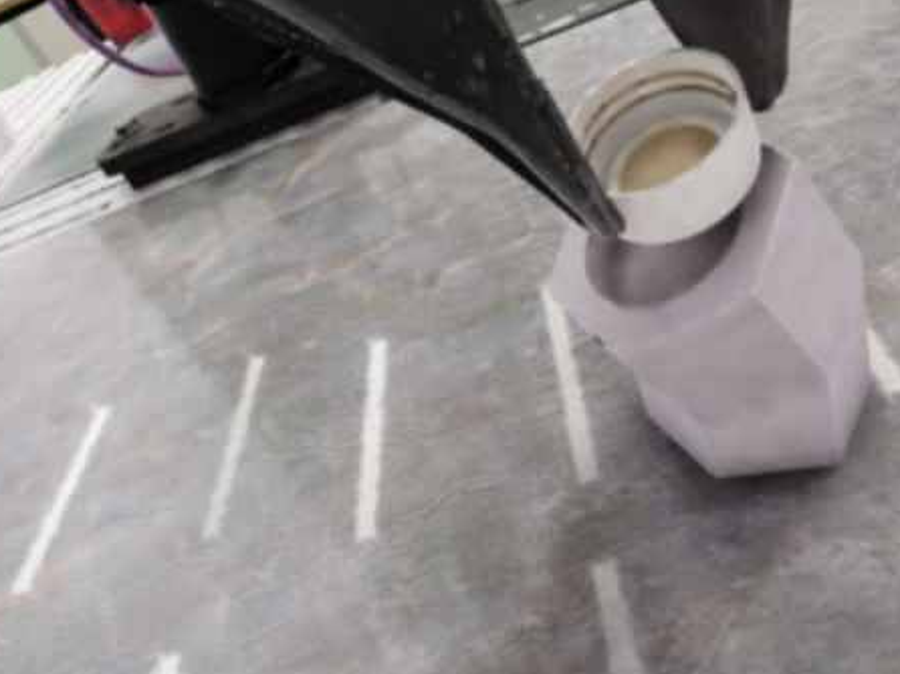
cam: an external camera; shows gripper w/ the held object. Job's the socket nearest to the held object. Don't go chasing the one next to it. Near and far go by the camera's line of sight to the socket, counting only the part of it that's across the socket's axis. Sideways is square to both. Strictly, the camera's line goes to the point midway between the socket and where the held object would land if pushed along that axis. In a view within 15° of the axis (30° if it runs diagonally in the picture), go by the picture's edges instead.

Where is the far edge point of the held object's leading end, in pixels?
(633, 131)
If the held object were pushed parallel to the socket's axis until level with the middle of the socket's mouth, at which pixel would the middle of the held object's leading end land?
(685, 189)
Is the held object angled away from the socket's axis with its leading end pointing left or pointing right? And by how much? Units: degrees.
9.0 degrees left
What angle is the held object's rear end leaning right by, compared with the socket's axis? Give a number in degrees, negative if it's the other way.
9.0
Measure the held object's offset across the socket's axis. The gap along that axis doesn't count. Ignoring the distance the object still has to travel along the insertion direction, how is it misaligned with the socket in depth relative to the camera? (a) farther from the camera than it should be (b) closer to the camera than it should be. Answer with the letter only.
a
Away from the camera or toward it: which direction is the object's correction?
Toward the camera.
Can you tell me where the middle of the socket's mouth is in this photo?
(658, 229)
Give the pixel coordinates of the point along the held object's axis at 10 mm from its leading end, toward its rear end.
(655, 137)
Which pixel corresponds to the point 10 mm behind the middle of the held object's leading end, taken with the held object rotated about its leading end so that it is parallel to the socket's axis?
(644, 141)
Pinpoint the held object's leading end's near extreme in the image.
(719, 225)
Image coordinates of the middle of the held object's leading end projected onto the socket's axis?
(645, 216)
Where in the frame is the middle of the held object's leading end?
(673, 175)
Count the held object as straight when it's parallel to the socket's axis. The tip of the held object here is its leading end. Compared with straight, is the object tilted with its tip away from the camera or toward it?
It's tilted with its tip away from the camera.
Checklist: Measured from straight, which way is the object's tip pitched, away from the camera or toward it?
The tip is pitched 5.2° away from the camera.
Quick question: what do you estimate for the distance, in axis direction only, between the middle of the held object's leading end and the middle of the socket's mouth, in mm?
4
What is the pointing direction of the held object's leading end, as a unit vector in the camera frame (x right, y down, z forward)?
[0.51, 0.43, 0.75]
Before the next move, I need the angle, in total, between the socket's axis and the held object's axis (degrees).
10.4
